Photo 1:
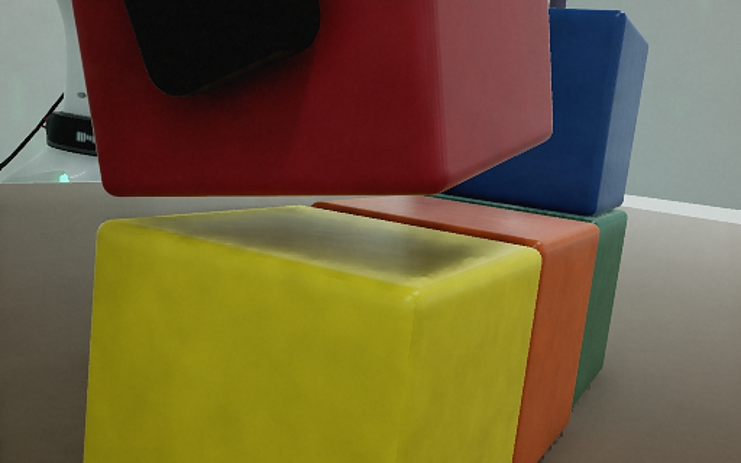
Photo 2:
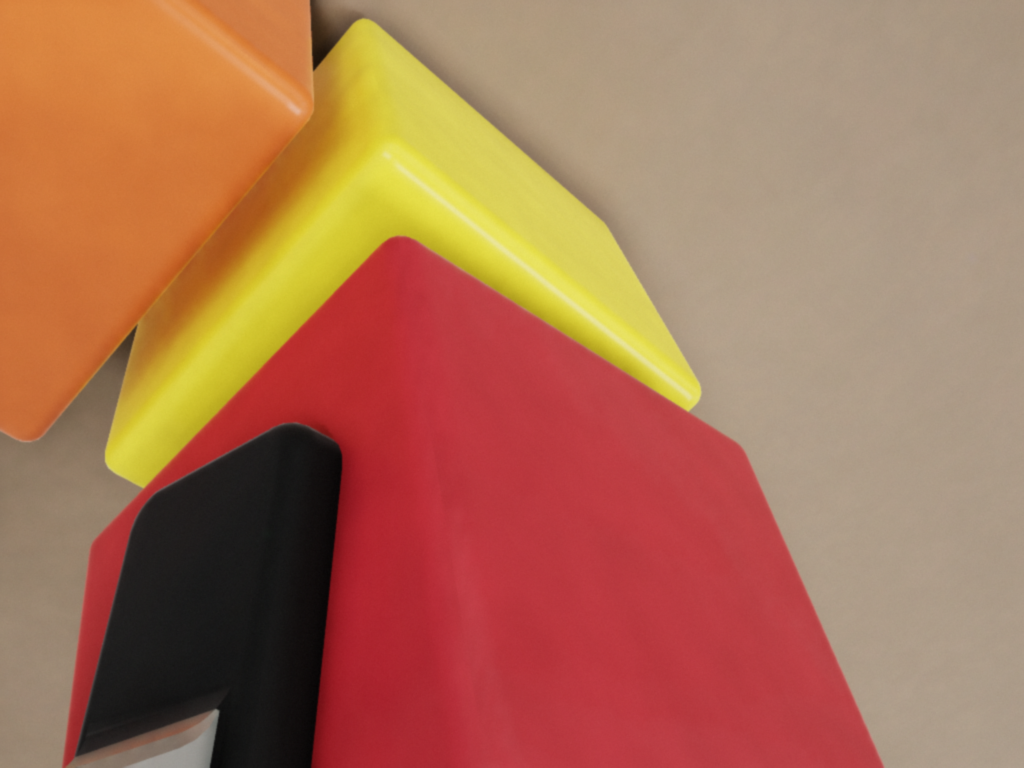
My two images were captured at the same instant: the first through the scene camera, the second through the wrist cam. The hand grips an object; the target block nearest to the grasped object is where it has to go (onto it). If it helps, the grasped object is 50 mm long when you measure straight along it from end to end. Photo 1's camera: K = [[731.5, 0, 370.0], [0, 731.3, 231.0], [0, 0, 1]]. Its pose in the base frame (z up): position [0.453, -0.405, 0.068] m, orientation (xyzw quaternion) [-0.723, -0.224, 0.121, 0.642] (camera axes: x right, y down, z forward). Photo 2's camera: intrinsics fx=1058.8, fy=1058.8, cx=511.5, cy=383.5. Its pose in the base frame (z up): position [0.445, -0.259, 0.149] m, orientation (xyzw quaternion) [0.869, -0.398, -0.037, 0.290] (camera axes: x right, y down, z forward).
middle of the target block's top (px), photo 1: (339, 234)
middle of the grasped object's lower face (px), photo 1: (348, 167)
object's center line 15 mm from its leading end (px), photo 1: (337, 64)
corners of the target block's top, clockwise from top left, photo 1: (92, 217), (297, 203), (545, 248), (418, 293)
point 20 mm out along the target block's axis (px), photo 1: (354, 100)
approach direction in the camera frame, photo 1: [-0.11, 0.98, 0.15]
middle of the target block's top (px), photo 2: (415, 433)
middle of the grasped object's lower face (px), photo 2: (426, 488)
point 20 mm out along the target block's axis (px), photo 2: (434, 551)
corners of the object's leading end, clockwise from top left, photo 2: (395, 217), (745, 440), (447, 659), (85, 538)
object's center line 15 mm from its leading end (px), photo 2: (445, 608)
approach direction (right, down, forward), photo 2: [-0.17, -0.53, 0.83]
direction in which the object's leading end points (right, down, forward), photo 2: [-0.18, -0.70, 0.69]
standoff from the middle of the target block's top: 10.1 mm
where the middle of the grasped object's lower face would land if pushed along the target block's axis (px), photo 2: (417, 433)
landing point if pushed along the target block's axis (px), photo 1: (340, 234)
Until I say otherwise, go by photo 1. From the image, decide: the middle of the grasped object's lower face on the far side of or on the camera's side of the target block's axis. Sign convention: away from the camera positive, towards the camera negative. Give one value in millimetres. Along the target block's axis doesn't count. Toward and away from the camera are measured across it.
-0.3
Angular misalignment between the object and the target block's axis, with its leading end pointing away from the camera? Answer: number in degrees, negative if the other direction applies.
4
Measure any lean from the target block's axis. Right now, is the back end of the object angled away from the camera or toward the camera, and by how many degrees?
Toward the camera, 4 degrees
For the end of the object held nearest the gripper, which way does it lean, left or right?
left
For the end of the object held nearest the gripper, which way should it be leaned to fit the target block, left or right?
right
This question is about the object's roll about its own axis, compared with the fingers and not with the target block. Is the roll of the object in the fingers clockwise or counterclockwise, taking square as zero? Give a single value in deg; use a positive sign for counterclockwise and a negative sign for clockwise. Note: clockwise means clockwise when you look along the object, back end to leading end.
5
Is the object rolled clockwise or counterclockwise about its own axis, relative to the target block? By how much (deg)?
2° counterclockwise
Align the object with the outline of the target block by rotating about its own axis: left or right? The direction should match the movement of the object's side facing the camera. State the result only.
left
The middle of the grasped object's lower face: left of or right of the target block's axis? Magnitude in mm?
0.1 mm right
